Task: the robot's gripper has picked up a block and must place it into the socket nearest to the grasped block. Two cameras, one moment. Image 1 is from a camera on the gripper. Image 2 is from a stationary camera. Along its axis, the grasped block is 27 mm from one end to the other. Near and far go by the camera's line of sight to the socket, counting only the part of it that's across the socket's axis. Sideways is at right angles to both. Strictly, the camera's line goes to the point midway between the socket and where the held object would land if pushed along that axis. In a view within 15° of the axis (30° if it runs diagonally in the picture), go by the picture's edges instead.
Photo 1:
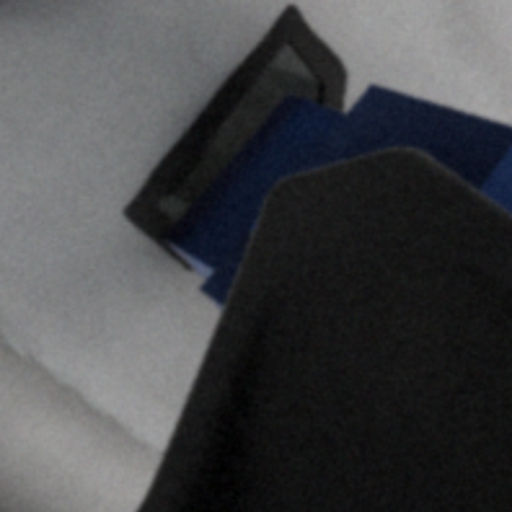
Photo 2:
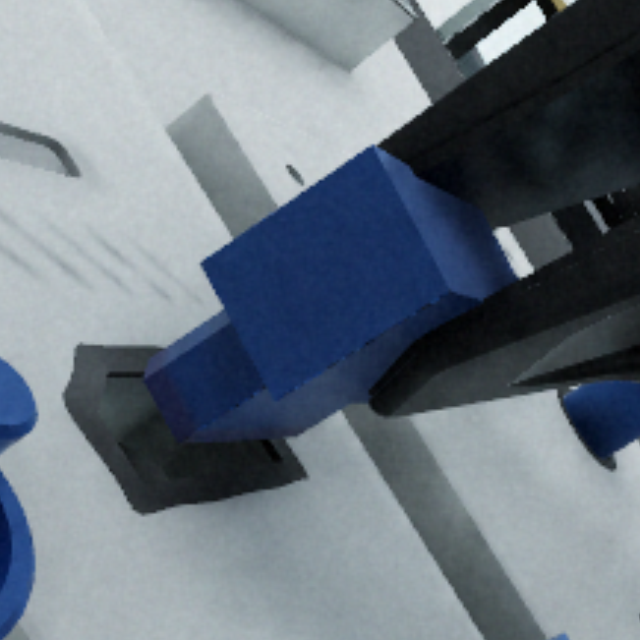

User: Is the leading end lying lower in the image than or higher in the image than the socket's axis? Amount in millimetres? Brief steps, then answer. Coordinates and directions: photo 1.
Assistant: Leading end at (251, 192), socket at (255, 154)
Gap along the axis ≈ 1.7 mm
Pushed straight in, it lands at (239, 186)
Its miss has a component of 35.7 px toward the bottom of the picture
Scale that way ≈ 11.45 px/mm
Offset = 35.7 / 11.45 = 3.1 mm
So: 3.1 mm lower
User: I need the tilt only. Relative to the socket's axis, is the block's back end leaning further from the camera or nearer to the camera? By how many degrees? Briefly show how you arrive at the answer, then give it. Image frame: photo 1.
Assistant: Leading end at (251, 192)
10 mm back along its center line: (323, 226)
If it were straight, that would be at (327, 228)
The difference has a component of 4.5 px nearer to the camera
At about 8.7 px/mm, that's 4.5 / 8.7 = 0.5 mm
Its back end leans asin(0.5 / 10) = 3° that way, so its leading end points further from the camera
So: 3° nearer
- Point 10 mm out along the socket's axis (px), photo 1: (330, 187)
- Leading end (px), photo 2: (221, 401)
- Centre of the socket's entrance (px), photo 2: (190, 421)
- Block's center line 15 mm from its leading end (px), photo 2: (356, 315)
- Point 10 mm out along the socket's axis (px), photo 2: (276, 358)
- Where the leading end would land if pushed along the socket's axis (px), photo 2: (207, 411)
